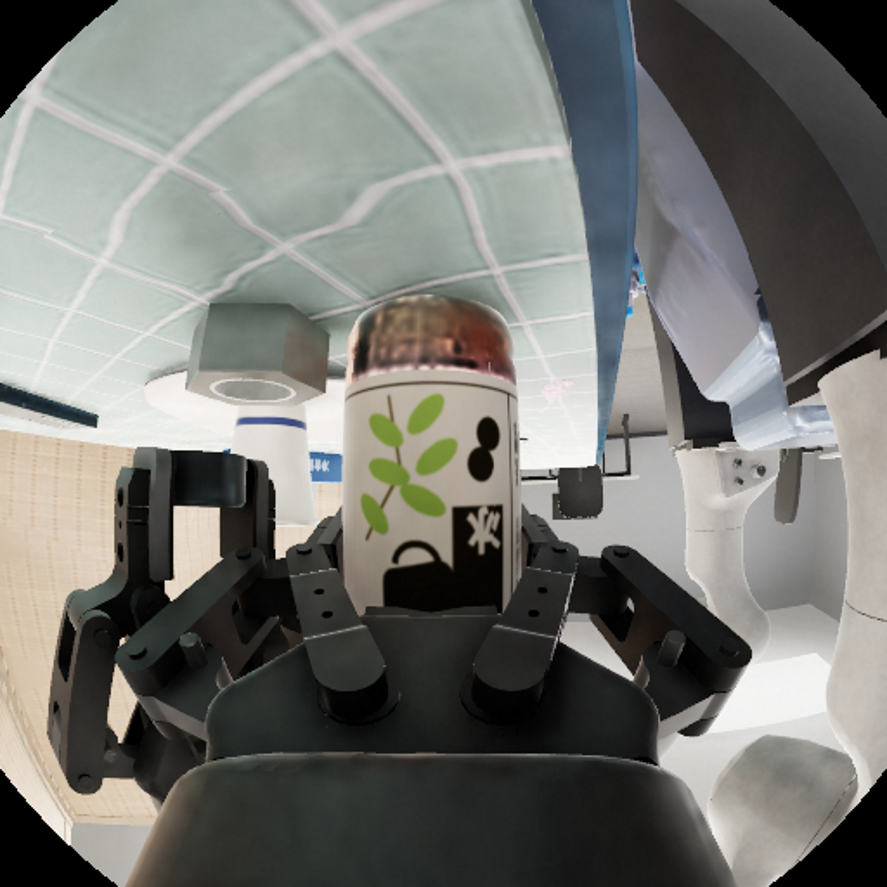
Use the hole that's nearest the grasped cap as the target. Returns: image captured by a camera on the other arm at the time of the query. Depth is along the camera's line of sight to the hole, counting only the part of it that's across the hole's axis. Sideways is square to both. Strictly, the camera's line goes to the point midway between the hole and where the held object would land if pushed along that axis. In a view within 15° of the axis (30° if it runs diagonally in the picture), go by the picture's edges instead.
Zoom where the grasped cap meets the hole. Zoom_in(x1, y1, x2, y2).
zoom_in(20, 220, 360, 560)
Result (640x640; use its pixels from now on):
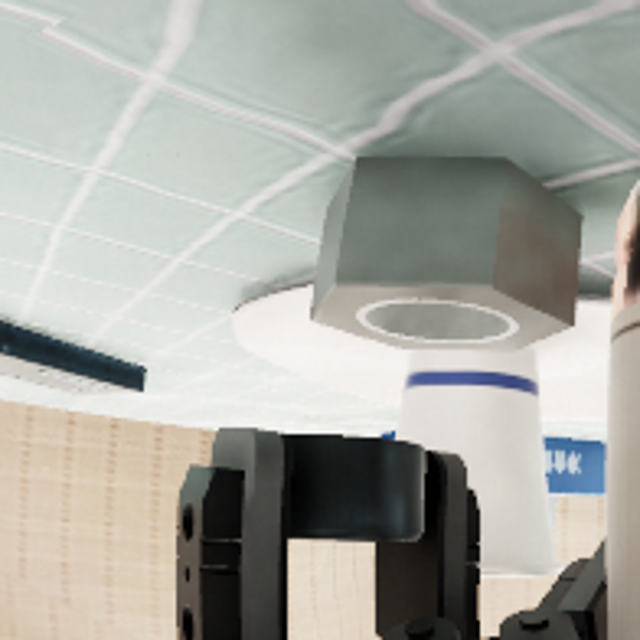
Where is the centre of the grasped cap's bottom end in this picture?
[342, 443]
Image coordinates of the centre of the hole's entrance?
[437, 323]
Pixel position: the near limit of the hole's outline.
[443, 303]
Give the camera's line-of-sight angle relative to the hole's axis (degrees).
76°
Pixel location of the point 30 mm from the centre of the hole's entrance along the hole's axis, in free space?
[428, 468]
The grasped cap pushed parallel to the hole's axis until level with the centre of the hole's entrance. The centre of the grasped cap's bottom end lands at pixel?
[356, 291]
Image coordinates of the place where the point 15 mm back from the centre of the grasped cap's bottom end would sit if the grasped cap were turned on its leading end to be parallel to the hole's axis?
[340, 529]
